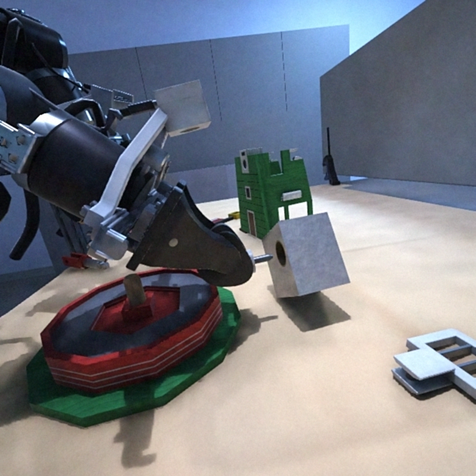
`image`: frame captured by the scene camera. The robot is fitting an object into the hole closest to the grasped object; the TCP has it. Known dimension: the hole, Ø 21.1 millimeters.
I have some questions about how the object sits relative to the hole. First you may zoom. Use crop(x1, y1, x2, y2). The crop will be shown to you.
crop(220, 210, 320, 310)
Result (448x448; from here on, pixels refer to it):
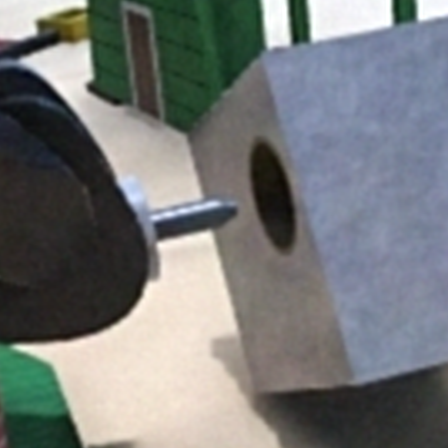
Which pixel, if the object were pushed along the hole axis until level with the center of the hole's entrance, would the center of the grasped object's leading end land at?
(276, 199)
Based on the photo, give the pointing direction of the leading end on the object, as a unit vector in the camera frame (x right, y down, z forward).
[0.97, -0.21, 0.10]
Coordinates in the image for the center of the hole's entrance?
(271, 196)
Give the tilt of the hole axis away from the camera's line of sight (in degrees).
71°
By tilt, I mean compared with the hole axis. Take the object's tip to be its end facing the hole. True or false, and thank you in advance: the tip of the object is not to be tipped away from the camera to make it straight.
False
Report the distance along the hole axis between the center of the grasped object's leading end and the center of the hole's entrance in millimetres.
8.2 mm
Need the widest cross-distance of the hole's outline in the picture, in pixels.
110 px
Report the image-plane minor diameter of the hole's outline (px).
37 px
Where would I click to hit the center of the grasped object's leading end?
(236, 208)
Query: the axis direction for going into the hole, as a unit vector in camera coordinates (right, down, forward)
[0.96, -0.19, 0.19]
